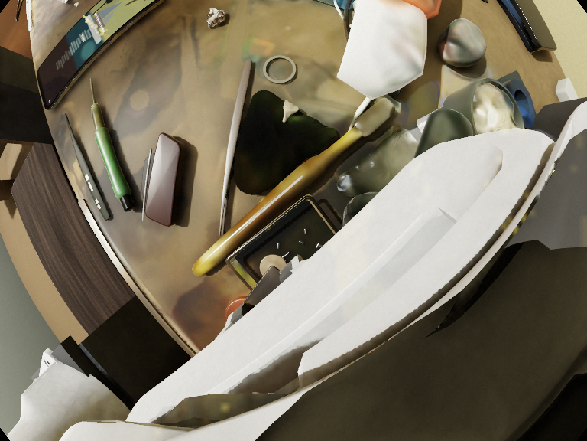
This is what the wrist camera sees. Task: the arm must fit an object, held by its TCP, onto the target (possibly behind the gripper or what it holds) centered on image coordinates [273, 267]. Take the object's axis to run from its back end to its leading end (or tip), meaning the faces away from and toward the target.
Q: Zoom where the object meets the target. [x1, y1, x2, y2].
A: [210, 230, 310, 330]
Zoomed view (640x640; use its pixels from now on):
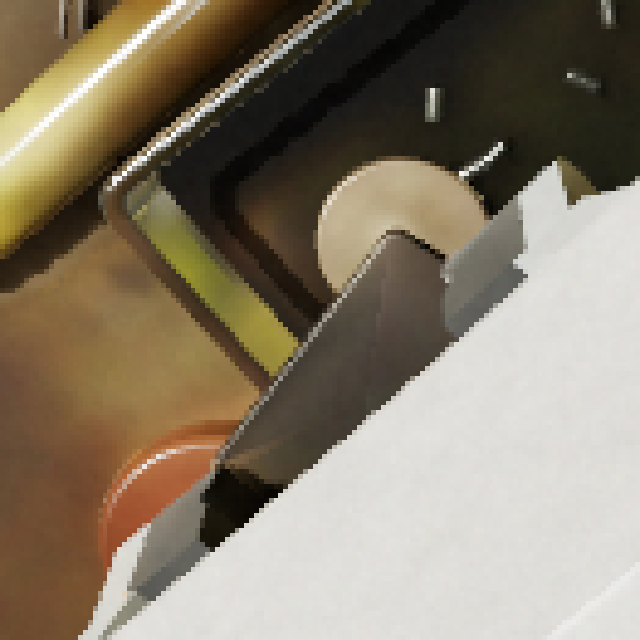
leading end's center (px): (365, 386)
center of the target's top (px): (404, 243)
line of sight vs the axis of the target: 19 degrees
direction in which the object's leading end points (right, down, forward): [-0.07, -0.16, 0.99]

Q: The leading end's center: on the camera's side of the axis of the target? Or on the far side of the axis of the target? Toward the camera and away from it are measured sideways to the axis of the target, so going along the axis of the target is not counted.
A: far side

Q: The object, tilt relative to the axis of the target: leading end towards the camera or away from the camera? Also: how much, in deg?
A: 0 degrees

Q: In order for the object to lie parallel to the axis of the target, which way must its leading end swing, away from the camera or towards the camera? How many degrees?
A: 0 degrees
